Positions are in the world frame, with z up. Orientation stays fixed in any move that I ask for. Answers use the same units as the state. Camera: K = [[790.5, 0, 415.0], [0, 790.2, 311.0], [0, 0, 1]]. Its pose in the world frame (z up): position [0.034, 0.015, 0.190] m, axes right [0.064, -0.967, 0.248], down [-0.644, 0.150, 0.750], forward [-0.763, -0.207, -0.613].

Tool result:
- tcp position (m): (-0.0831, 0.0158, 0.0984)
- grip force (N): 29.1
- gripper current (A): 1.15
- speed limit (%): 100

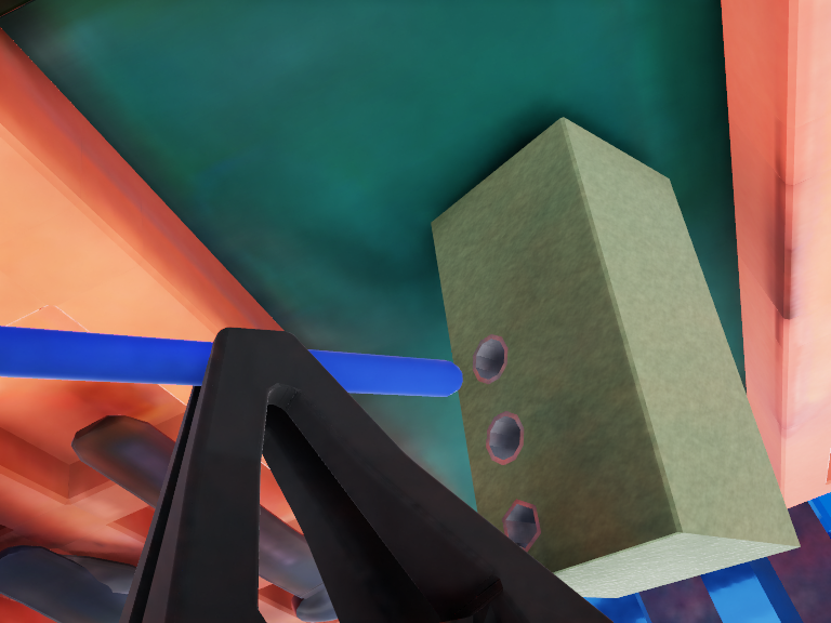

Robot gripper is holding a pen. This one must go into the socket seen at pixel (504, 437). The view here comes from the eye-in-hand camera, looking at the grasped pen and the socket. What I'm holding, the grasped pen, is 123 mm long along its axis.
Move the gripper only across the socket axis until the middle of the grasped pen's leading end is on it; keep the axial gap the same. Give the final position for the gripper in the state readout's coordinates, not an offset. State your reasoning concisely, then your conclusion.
Now at (-0.0831, 0.0158, 0.0984)
Move by (-0.0021, 0.0014, 0.0112)
x: -0.0831 - 0.0021 = -0.0852
y: 0.0158 + 0.0014 = 0.0172
z: 0.0984 + 0.0112 = 0.1096
Answer: (-0.0852, 0.0172, 0.1096)
